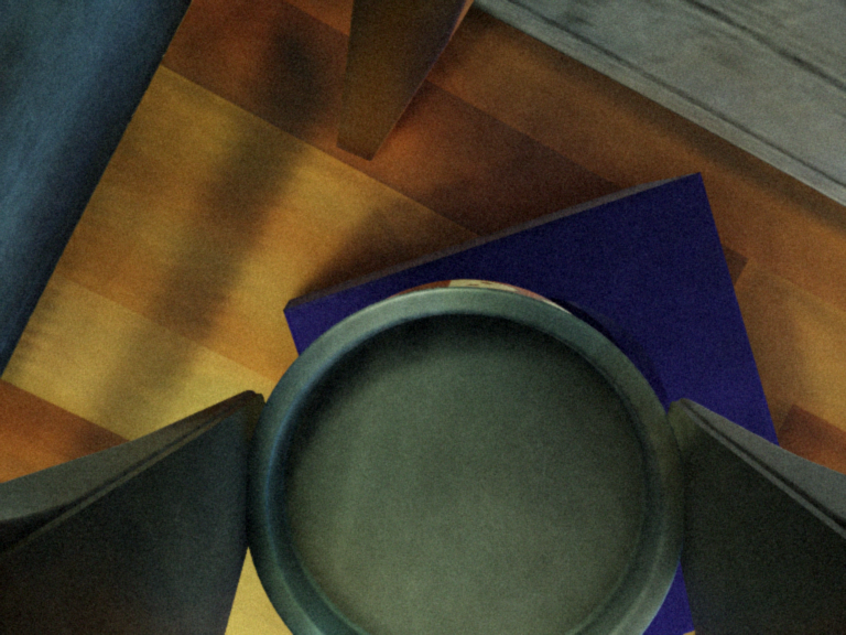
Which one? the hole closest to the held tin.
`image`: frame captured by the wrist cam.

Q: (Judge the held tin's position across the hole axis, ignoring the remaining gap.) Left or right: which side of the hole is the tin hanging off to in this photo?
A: left
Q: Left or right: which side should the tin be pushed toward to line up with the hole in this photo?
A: right
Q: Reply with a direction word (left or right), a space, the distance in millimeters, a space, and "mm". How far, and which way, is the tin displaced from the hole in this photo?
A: left 21.5 mm
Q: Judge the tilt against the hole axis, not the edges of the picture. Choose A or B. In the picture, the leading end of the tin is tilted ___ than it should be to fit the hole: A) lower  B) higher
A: B
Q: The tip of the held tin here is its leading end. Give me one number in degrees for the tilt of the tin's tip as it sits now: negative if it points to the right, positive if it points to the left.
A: -10.3°
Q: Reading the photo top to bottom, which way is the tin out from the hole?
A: Toward the top
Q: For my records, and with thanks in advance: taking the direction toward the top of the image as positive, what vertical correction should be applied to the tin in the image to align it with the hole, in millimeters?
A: -5.9 mm
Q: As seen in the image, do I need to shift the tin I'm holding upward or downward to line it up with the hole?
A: downward
